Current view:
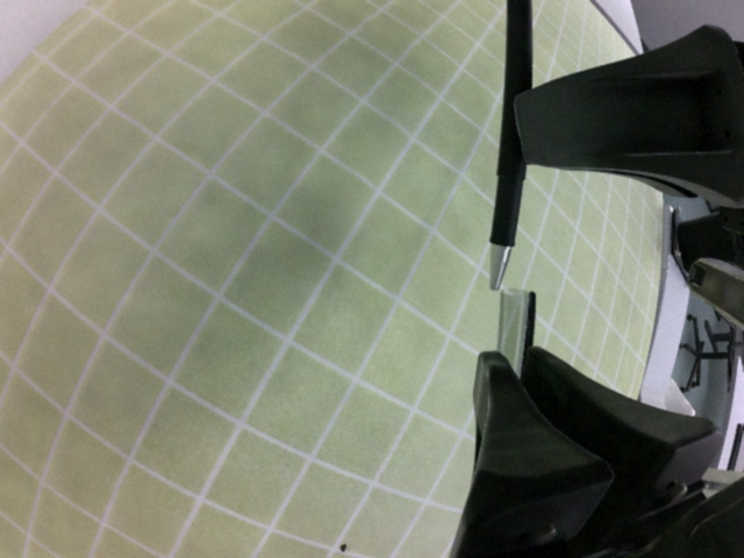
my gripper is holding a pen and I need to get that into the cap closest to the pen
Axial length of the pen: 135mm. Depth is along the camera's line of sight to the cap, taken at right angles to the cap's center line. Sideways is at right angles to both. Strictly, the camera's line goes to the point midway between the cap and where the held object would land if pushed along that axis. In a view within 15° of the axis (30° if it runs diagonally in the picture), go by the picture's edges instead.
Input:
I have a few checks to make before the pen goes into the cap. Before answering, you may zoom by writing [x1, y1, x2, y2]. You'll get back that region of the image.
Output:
[440, 220, 560, 340]
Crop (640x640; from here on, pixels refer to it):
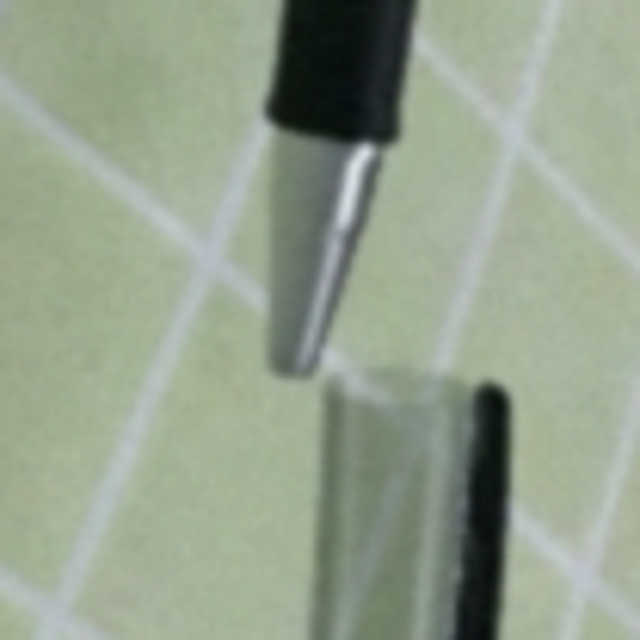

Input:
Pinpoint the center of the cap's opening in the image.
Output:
(398, 386)

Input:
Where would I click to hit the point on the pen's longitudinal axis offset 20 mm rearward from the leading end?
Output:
(342, 54)

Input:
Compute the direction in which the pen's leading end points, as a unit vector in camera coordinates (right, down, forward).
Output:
[-0.08, 0.95, 0.30]

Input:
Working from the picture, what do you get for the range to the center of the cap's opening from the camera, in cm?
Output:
11.9 cm

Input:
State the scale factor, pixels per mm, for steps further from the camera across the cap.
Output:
3.8

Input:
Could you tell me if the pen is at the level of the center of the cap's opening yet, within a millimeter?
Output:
yes

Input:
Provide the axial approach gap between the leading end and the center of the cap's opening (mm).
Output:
0.7 mm

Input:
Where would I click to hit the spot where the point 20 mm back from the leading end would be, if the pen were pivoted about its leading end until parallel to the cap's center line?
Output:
(297, 48)

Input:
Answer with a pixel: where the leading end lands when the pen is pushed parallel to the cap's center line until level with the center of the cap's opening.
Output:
(288, 384)

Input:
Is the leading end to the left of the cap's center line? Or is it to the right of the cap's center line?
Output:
left

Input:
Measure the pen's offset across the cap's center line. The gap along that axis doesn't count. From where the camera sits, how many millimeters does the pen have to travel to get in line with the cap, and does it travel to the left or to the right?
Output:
7.0 mm, to the right

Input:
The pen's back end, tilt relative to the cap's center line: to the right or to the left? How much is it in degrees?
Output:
right, 8°

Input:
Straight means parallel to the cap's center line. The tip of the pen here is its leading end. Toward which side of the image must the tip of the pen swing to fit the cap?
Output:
Right
